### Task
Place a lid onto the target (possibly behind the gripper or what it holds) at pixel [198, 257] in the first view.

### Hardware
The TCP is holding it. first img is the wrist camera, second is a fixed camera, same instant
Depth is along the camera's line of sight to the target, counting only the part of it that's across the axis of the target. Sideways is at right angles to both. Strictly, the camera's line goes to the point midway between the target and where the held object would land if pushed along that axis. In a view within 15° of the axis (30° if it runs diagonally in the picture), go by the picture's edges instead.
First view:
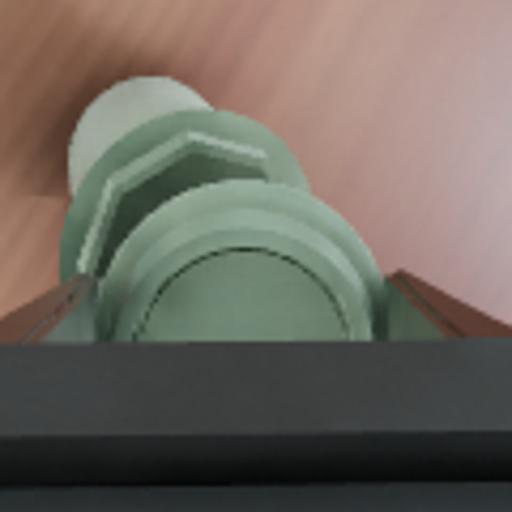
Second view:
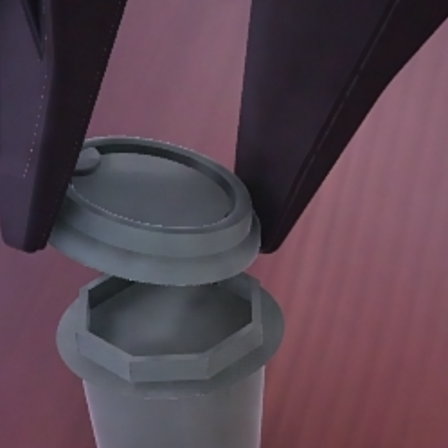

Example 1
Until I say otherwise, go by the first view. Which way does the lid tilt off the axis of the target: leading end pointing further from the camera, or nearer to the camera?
Further
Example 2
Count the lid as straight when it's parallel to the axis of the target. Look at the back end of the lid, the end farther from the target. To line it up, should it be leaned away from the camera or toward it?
Away
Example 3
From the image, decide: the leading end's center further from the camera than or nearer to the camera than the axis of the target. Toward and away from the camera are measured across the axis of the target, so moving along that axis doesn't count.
Further
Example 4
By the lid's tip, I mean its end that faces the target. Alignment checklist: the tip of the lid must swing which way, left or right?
left
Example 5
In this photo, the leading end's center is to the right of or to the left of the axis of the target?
Right
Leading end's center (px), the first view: [242, 330]
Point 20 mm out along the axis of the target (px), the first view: [238, 335]
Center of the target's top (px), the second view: [168, 306]
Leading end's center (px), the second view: [143, 224]
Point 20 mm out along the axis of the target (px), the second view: [160, 196]
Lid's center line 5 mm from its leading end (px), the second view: [149, 195]
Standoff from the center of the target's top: 14.0 mm
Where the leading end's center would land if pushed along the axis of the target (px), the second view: [149, 299]
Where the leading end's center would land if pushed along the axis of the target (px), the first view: [214, 276]
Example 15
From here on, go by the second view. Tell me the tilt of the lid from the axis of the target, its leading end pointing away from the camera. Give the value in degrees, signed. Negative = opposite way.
-4
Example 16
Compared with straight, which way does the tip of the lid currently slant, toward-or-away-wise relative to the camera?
Toward the camera
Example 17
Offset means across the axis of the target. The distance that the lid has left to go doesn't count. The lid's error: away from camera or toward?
Away from the camera.
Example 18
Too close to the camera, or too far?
Too far.
